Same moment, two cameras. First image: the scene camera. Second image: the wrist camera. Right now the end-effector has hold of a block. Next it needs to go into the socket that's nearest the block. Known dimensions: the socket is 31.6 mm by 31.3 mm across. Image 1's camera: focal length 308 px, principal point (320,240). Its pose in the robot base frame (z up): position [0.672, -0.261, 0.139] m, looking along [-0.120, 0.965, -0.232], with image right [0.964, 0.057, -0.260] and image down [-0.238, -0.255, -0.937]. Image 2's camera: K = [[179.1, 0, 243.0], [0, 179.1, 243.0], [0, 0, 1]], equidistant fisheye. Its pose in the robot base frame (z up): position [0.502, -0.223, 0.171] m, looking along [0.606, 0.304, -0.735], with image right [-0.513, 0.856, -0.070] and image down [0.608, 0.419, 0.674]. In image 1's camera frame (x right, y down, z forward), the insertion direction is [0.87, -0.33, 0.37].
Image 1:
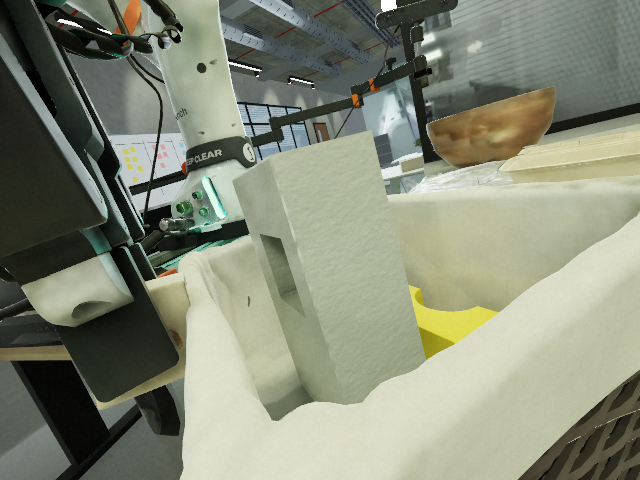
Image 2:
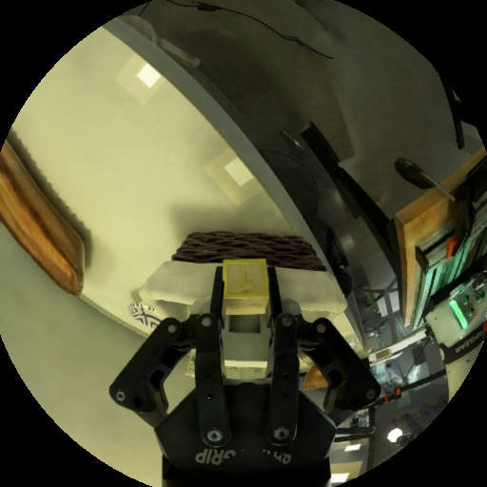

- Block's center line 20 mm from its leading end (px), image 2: (245,284)
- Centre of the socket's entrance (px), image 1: (280,272)
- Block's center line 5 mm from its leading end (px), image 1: (179,319)

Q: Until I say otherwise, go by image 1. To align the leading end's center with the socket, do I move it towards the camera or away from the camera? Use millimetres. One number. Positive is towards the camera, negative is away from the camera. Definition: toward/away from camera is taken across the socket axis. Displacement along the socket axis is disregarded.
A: -1.3

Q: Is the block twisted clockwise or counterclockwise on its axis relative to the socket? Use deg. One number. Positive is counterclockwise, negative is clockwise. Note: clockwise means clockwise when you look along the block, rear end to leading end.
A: 4
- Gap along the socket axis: 35.1 mm
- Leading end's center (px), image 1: (194,314)
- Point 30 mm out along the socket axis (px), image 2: (246,302)
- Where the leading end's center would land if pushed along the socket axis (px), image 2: (243,315)

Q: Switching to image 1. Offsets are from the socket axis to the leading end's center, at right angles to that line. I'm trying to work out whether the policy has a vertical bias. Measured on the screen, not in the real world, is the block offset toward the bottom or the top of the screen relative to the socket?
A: Bottom

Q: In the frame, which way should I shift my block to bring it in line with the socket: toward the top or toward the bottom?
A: top
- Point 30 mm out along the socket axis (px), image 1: (206,302)
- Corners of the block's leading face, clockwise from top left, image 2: (226,281), (261,280), (265,314), (225,315)

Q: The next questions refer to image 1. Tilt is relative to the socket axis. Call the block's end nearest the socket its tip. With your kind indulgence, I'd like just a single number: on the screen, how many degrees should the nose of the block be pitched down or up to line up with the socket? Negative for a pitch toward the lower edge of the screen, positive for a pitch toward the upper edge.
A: +5°

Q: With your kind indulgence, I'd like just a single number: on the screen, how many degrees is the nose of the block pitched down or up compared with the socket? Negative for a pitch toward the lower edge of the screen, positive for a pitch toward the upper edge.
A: -5°
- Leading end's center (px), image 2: (244,297)
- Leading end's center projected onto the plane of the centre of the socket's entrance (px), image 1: (283,277)
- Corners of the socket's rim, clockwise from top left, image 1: (259,233), (280,238), (306,318), (280,298)

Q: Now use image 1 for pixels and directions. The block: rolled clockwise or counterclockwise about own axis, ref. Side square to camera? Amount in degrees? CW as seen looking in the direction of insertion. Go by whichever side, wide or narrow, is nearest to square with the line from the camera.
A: Clockwise, 13°
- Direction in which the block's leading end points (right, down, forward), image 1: [0.88, -0.25, 0.40]
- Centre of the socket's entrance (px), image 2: (245,317)

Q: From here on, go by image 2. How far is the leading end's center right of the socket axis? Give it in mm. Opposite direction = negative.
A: -1.9

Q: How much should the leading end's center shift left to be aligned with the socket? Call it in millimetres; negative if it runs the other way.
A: -1.9
